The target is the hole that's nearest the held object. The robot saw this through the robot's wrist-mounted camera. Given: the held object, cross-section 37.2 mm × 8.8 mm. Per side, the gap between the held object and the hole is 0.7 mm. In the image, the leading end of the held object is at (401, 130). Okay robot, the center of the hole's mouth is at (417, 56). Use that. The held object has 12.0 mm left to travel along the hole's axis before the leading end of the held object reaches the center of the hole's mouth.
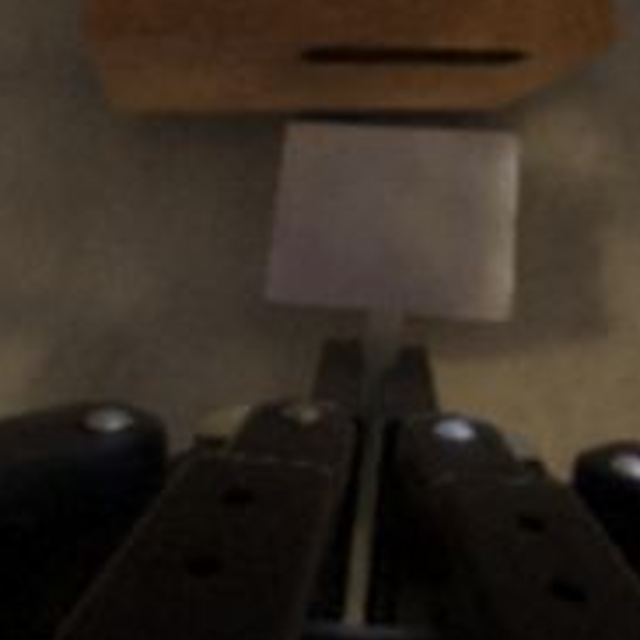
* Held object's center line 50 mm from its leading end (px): (369, 491)
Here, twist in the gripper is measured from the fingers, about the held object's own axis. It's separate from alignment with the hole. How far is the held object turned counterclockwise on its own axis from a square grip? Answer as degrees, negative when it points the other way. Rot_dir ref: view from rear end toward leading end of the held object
14
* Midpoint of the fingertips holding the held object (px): (367, 412)
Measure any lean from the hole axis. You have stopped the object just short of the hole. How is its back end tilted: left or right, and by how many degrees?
Left, 8°
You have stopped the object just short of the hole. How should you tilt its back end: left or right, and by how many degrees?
Right, 8°
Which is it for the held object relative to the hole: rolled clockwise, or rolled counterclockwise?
Counterclockwise
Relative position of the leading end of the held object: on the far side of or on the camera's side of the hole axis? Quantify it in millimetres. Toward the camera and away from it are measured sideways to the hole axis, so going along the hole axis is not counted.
Can't tell exactly from this view: somewhere between 5.0 mm to the camera's side and 6.0 mm to the far side. A closer look or another angle would help.
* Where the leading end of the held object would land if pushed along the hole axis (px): (398, 57)
